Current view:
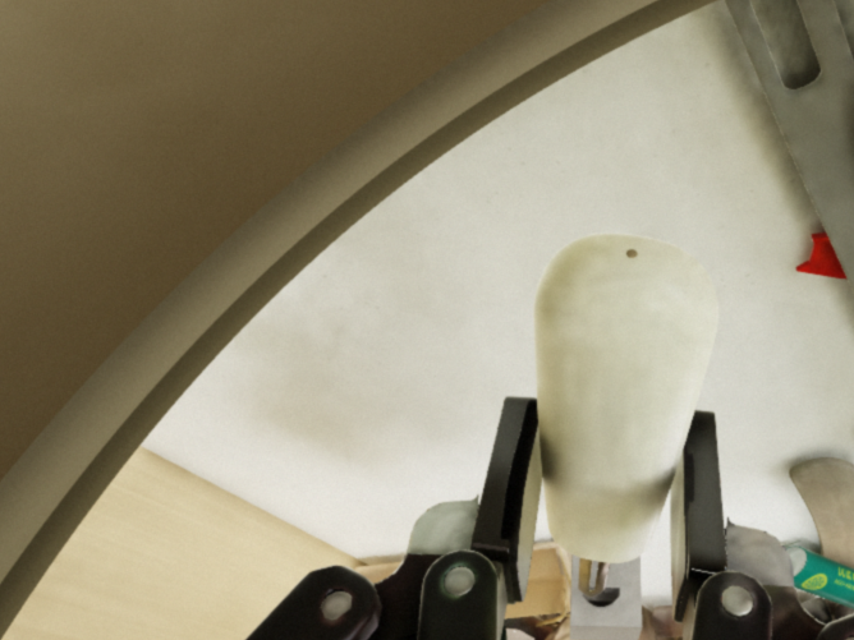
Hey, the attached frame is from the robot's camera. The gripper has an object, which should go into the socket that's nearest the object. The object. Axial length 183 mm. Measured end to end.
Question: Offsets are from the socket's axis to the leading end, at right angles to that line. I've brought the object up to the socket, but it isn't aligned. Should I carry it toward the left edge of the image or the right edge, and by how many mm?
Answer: The right edge, 3.8 mm
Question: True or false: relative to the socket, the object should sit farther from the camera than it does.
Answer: True
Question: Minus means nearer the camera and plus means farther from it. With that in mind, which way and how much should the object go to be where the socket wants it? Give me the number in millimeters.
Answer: +2.9 mm
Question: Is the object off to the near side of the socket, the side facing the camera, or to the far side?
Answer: near
